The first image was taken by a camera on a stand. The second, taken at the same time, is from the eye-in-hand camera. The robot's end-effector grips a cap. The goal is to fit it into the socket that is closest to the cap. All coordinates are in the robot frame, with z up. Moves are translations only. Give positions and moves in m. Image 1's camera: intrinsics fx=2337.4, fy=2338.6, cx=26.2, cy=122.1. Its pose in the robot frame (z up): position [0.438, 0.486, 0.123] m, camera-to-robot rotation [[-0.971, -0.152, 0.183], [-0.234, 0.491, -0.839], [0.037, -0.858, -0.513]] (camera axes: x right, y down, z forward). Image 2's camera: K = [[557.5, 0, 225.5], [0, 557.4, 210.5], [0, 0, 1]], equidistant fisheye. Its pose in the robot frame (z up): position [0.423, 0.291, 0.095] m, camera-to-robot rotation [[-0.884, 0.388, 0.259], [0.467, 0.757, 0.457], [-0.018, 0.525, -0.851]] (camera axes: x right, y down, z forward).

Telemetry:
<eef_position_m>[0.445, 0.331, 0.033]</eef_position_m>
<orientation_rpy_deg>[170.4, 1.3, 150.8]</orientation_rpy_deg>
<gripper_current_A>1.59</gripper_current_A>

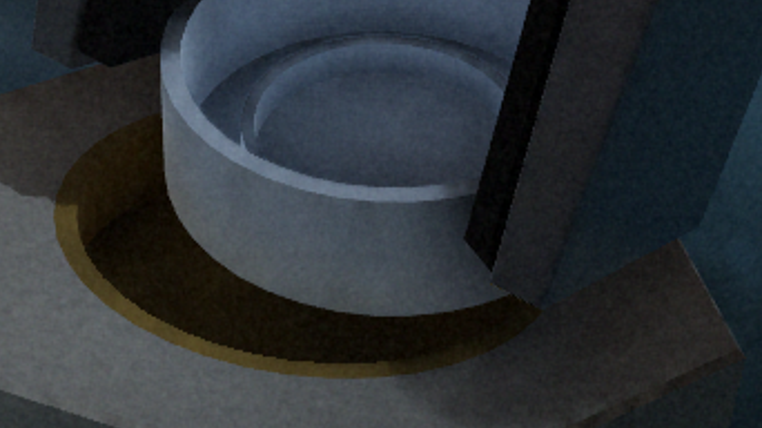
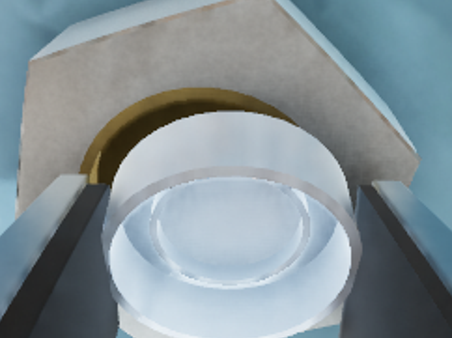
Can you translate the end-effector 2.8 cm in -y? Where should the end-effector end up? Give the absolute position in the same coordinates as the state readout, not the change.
[0.445, 0.303, 0.033]

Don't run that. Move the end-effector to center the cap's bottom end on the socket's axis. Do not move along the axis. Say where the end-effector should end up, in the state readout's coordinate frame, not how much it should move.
[0.450, 0.332, 0.033]
